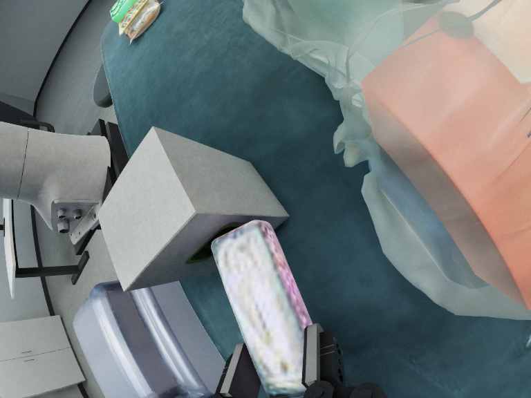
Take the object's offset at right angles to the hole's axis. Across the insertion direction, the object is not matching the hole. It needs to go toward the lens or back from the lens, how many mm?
Back from the lens, 17 mm.
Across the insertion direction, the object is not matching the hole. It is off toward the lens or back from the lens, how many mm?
Toward the lens, 17 mm.
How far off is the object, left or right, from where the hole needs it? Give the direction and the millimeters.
16 mm right
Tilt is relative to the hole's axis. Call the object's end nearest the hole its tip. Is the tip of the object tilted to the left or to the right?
The tip is tilted to the right.
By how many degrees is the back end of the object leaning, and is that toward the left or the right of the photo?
11.6°, toward the left.
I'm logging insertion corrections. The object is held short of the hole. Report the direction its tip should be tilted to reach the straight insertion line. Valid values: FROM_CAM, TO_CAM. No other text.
FROM_CAM
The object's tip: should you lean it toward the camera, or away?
away
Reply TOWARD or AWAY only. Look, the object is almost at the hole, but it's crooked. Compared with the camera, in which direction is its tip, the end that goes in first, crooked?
TOWARD
